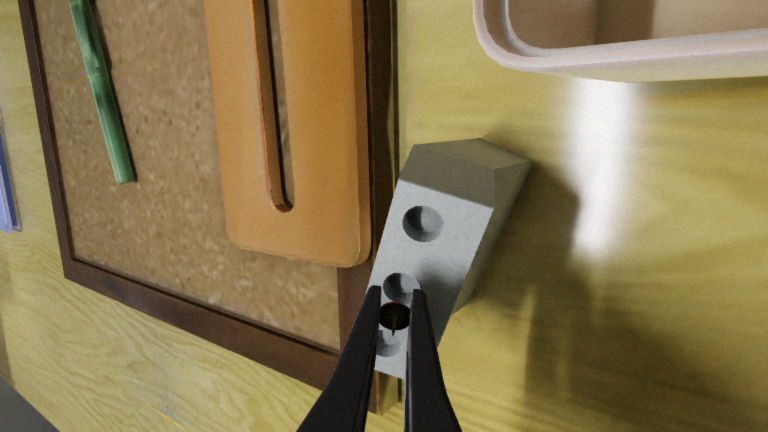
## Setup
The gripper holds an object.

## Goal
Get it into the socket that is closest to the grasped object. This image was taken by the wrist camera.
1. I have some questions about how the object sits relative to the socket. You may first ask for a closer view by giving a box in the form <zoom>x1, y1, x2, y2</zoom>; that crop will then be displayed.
<zoom>360, 250, 460, 350</zoom>
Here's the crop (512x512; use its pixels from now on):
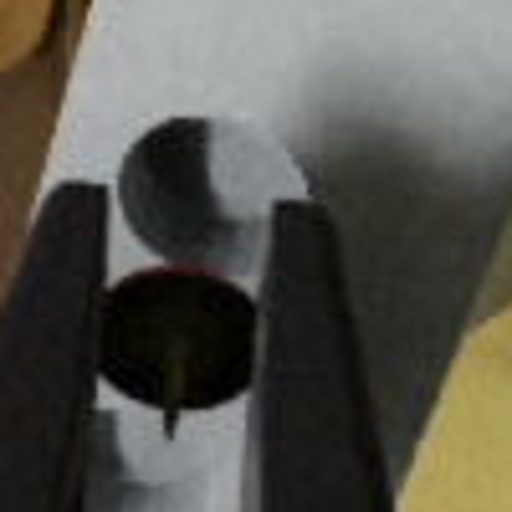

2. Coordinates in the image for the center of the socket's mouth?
[212, 198]

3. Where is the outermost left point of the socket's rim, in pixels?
[118, 170]

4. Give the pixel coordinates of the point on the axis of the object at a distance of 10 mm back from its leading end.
[169, 432]

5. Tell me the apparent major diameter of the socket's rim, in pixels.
196

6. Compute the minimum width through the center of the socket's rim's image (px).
157

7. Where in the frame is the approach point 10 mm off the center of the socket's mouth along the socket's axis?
[185, 294]

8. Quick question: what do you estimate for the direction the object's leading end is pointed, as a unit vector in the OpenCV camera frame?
[0.08, -0.49, 0.87]

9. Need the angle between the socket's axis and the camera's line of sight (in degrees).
37

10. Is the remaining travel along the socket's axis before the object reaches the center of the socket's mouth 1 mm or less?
No

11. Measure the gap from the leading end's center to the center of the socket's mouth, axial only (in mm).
11.5

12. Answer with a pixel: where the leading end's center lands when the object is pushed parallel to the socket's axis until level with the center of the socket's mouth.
[211, 202]

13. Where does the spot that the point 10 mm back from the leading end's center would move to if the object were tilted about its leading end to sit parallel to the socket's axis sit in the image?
[149, 426]

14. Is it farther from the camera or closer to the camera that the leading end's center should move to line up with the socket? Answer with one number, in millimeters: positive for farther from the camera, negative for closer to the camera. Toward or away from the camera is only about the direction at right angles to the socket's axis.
-0.3

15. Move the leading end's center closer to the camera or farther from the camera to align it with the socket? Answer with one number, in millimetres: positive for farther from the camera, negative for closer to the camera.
-0.3

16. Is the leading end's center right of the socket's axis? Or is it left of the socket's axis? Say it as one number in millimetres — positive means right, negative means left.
0.0

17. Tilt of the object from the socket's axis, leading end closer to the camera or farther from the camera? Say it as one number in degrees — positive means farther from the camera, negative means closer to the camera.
-1

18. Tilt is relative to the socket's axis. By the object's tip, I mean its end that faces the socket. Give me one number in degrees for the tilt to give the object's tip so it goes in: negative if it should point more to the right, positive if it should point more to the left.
-7°

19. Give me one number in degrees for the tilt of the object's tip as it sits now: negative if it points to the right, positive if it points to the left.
+7°
